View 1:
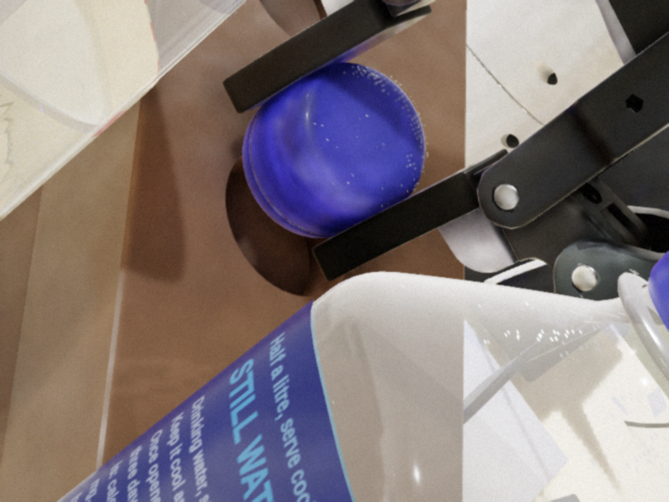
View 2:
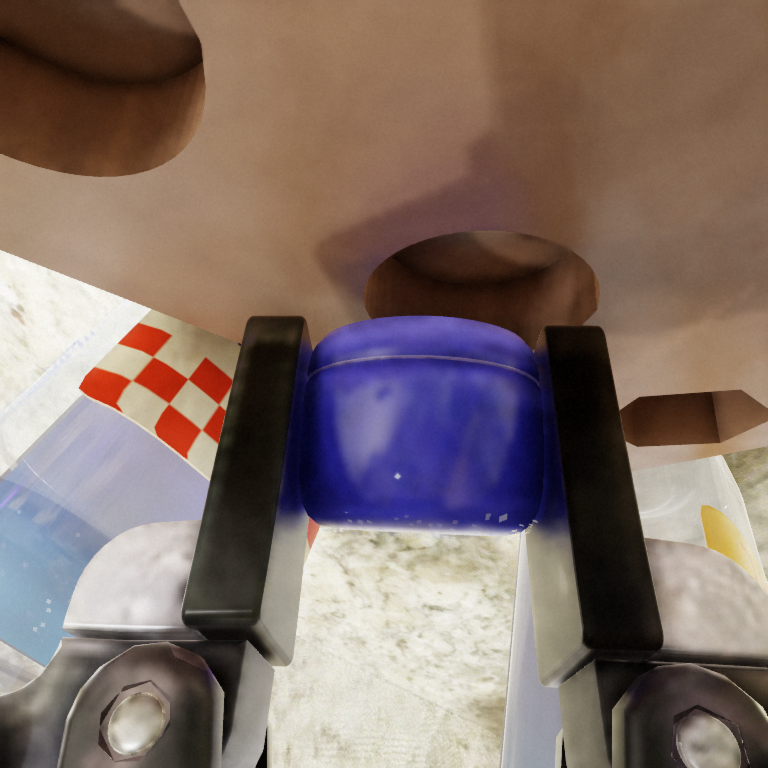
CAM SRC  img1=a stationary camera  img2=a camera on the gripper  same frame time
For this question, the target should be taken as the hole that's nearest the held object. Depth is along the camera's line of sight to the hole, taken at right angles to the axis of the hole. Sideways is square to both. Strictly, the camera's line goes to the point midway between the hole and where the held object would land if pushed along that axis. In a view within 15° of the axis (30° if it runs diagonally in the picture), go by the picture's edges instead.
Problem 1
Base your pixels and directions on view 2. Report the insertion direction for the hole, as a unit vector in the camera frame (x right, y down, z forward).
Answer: [0.07, -0.91, 0.41]
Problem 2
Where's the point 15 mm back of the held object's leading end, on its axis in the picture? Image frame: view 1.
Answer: (345,144)
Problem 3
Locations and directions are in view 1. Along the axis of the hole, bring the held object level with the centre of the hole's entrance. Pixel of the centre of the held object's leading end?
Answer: (277,184)
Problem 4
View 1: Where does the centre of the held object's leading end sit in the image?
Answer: (304,168)
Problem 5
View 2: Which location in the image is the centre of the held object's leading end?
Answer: (422,351)
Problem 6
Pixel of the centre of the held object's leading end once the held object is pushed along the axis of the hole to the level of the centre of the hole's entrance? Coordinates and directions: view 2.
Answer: (425,297)
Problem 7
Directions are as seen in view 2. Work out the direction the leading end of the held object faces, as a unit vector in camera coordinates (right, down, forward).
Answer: [0.04, -0.97, 0.25]
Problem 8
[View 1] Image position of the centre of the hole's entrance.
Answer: (291,220)
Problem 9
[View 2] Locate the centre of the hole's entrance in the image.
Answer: (478,305)
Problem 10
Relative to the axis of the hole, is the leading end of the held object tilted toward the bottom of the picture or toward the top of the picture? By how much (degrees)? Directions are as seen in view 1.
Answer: Up, 0.6°
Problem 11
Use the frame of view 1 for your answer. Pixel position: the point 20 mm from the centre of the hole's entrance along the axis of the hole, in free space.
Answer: (356,183)
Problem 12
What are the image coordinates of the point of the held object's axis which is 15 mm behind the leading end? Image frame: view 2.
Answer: (419,465)
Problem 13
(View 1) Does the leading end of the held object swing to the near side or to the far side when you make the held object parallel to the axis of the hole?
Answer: Near side
